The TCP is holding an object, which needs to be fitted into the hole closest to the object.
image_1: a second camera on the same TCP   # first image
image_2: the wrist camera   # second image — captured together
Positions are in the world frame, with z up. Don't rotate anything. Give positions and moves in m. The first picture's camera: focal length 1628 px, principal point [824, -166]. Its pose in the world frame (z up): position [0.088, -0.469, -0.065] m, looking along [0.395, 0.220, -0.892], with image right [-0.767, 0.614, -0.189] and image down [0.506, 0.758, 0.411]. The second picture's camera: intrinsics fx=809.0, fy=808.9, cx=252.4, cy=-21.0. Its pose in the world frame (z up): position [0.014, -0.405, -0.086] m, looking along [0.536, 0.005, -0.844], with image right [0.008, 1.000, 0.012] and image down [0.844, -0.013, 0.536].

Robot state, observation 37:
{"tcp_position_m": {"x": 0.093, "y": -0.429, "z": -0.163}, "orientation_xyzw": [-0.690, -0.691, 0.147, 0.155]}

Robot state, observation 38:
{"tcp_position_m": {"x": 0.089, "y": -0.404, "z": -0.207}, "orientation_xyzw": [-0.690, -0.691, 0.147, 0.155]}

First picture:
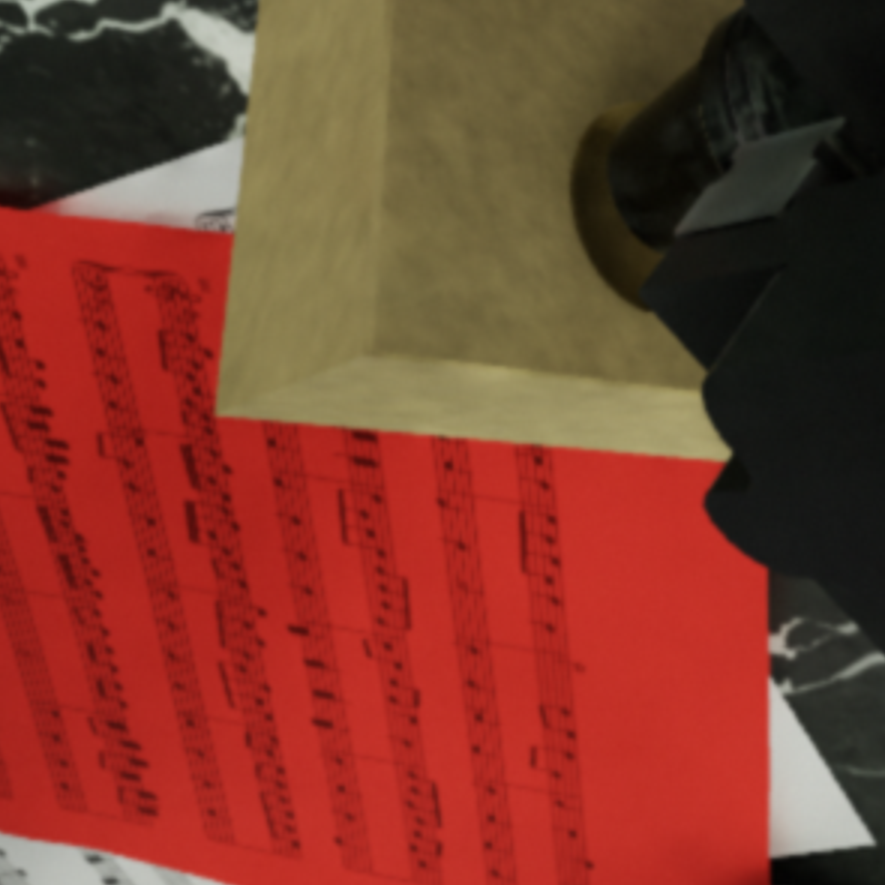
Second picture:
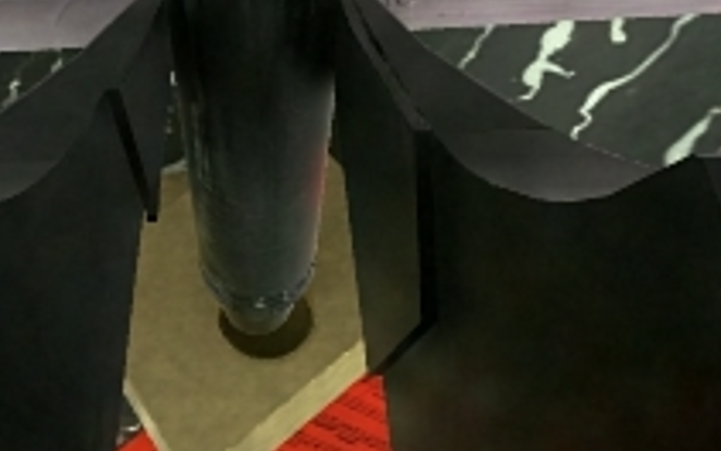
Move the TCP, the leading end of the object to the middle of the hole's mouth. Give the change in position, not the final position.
{"x": 0.002, "y": 0.002, "z": 0.000}

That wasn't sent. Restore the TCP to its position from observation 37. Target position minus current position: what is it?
{"x": 0.004, "y": -0.025, "z": 0.044}
